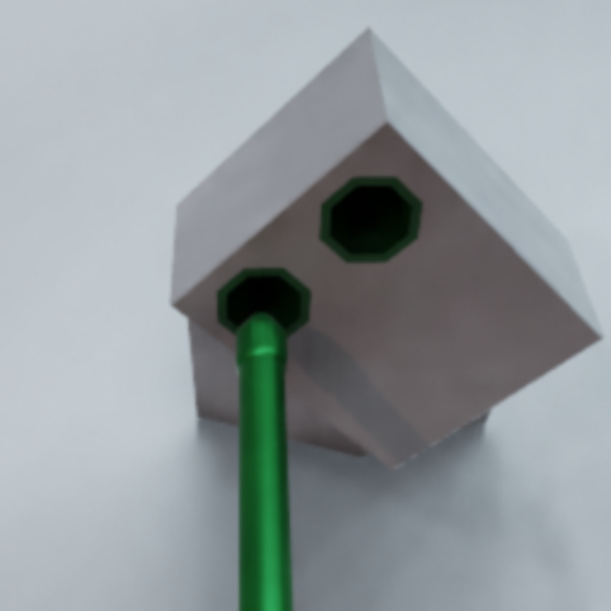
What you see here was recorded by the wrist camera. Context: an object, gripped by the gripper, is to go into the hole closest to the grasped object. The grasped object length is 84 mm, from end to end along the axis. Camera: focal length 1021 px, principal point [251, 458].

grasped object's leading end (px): [260, 318]
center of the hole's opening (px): [263, 306]
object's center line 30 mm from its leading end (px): [264, 520]
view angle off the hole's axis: 38 deg
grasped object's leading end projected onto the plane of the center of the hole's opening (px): [260, 296]
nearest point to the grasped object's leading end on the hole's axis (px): [264, 329]

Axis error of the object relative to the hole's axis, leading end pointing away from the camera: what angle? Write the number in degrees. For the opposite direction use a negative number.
-5

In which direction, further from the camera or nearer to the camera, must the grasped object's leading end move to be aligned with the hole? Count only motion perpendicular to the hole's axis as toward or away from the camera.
further
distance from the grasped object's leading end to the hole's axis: 1.7 mm
